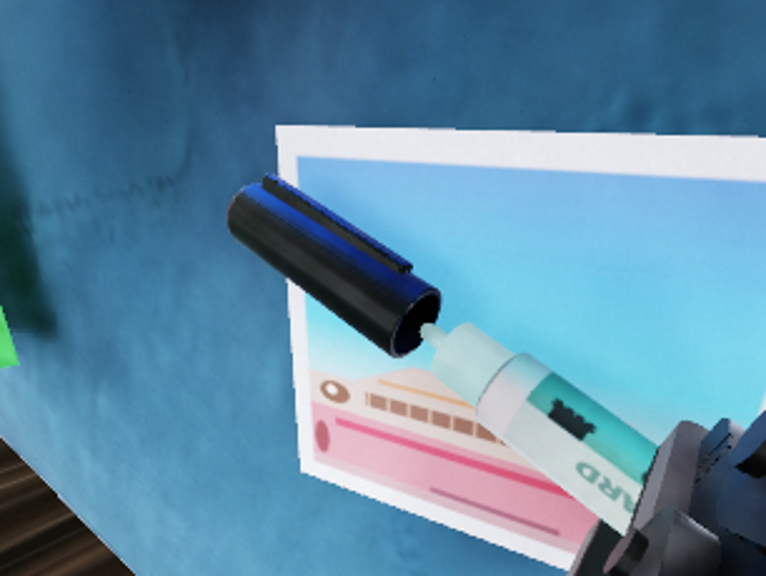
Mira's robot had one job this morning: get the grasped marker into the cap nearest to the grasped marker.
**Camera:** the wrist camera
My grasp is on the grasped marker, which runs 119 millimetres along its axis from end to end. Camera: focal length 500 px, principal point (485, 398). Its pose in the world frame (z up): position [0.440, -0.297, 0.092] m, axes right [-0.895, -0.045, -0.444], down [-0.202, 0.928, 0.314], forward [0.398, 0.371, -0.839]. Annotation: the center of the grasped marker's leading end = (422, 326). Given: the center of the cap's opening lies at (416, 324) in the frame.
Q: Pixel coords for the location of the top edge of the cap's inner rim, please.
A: (436, 295)
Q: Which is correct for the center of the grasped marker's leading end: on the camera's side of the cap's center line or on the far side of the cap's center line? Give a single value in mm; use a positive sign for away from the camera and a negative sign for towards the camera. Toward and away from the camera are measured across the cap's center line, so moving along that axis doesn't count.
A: +0.2
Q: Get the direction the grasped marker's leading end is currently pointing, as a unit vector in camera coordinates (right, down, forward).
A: [-0.77, -0.59, 0.25]
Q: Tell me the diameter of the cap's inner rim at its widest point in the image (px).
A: 70 px
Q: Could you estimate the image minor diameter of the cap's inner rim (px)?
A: 28 px
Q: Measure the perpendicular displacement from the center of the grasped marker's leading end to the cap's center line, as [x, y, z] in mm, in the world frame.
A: [0.0, 0.1, 0.3]
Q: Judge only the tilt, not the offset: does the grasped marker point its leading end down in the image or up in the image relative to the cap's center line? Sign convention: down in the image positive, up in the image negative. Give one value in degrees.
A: -2
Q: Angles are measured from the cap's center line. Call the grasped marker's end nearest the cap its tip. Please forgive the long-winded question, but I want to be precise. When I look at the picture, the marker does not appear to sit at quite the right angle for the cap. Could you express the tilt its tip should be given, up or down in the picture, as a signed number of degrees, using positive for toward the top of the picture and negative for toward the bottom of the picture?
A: -2°
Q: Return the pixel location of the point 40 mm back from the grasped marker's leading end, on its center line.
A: (589, 451)
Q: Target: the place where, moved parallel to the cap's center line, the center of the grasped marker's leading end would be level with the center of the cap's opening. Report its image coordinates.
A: (418, 324)
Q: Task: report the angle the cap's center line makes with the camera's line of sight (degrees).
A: 67 deg
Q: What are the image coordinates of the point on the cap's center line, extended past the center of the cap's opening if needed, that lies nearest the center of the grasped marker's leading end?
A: (421, 327)
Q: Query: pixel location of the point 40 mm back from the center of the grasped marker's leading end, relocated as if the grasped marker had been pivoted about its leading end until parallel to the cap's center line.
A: (594, 444)
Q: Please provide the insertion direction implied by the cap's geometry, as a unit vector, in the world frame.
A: [0.91, -0.40, 0.00]
